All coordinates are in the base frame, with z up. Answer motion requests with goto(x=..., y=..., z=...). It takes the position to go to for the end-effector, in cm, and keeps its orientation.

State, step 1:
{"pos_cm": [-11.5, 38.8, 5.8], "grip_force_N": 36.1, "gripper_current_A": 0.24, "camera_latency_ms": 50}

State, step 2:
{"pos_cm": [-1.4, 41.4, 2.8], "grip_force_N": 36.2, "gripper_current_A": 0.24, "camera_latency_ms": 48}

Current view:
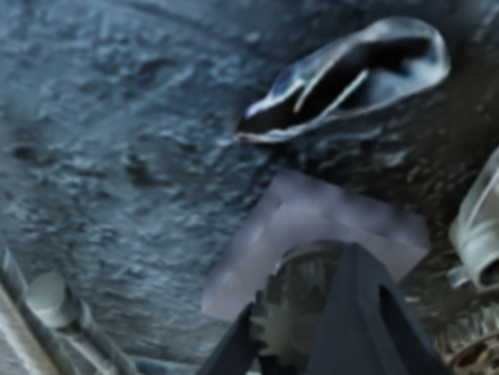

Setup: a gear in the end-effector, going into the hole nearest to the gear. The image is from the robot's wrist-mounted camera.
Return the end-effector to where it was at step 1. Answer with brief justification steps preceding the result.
Now at [-1.4, 41.4, 2.8]
Move by [-10.1, -2.6, 3.0]
x: -1.4 - 10.1 = -11.5
y: 41.4 - 2.6 = 38.8
z: 2.8 + 3.0 = 5.8
So: goto(x=-11.5, y=38.8, z=5.8)
